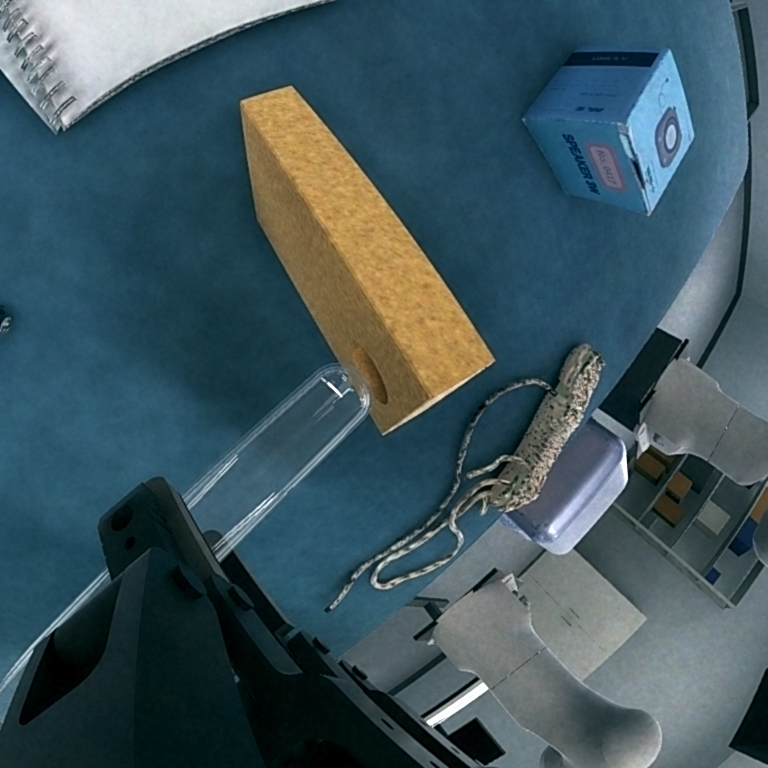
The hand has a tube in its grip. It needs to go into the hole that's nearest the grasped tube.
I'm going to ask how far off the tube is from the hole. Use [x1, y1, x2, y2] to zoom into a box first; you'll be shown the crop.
[100, 230, 450, 580]
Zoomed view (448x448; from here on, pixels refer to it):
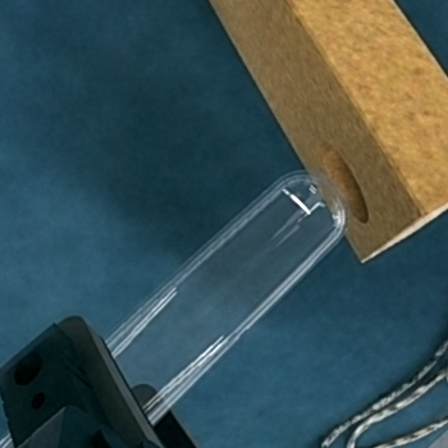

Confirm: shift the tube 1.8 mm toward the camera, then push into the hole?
No. Tilt the tube's tail end 13° up in the image and 14° away from the camera, pivoting on its leading end. Then make that move, and slide it straight in.

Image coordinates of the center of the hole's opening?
(343, 182)

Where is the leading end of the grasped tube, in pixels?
(334, 186)

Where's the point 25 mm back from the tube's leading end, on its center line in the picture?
(257, 258)

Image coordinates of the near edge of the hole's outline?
(354, 176)

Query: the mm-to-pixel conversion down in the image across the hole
4.4

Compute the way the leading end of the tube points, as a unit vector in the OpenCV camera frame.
[0.63, -0.62, 0.47]

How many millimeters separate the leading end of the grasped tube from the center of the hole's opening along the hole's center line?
2.0 mm

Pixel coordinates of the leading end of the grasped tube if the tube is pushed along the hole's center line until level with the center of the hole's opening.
(341, 182)

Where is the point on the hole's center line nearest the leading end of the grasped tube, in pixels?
(336, 186)
